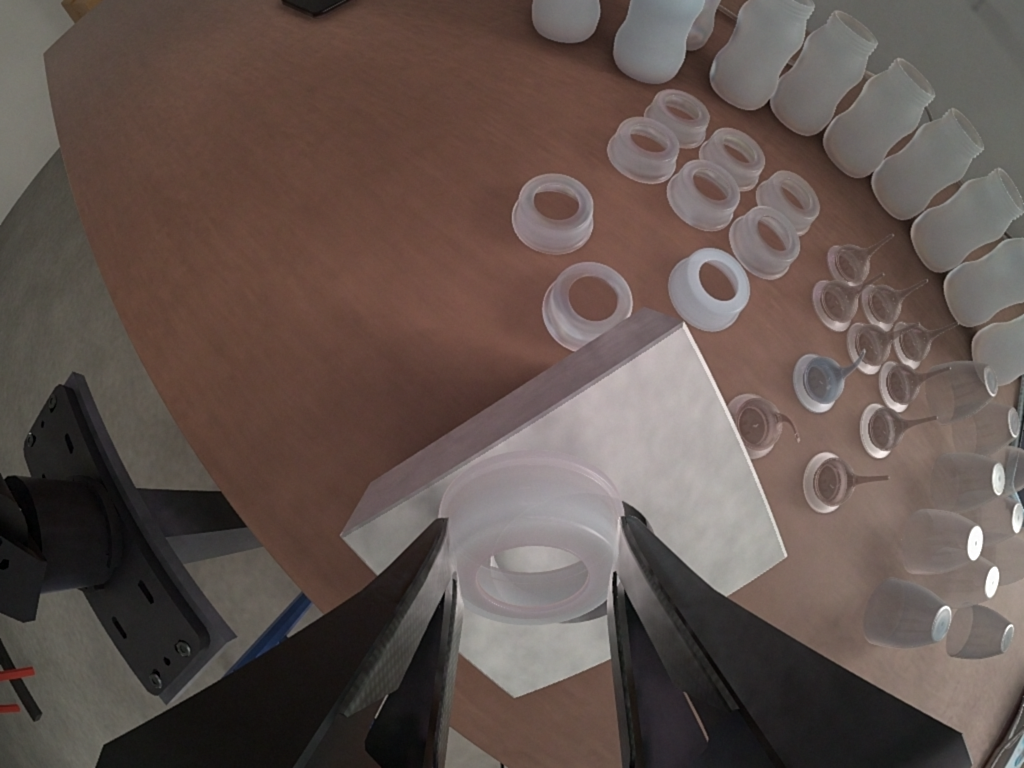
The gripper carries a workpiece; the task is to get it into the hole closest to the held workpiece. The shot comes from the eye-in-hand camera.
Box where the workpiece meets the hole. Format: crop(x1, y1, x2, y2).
crop(260, 210, 790, 740)
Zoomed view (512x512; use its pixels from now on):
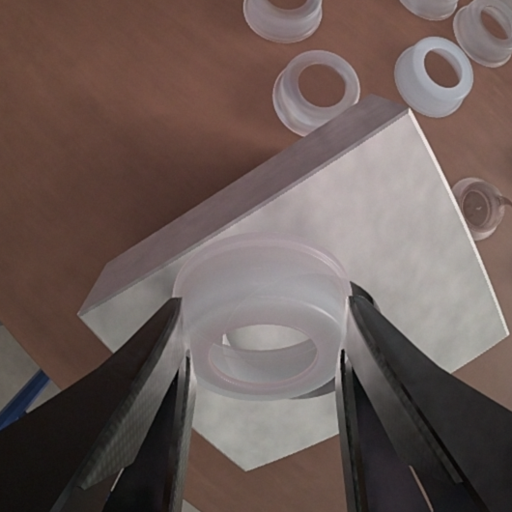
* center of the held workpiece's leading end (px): (262, 301)
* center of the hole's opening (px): (304, 343)
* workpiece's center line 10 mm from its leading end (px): (262, 331)
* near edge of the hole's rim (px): (295, 275)
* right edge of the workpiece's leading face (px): (350, 289)
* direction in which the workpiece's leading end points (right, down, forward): [0.01, -0.48, 0.88]
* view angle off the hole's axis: 39°
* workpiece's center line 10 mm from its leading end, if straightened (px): (264, 324)
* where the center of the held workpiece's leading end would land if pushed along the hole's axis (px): (261, 289)

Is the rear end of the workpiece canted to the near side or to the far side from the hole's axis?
far side

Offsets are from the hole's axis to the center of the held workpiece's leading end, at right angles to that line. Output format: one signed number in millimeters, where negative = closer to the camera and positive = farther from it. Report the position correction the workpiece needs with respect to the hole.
20.7

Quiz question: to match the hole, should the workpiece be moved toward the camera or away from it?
Away from it
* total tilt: 13°
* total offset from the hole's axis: 0.0228 m
